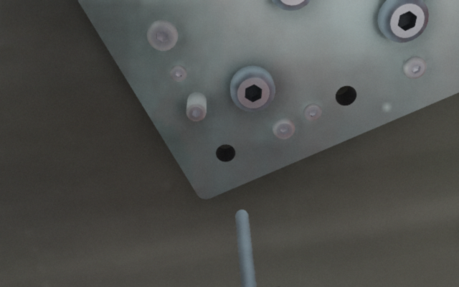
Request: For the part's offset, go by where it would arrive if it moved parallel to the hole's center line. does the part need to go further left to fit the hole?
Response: yes

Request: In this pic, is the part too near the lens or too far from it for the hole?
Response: Too far

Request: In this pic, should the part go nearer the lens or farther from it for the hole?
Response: Nearer

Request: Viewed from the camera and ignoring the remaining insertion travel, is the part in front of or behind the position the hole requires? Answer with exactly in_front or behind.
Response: behind
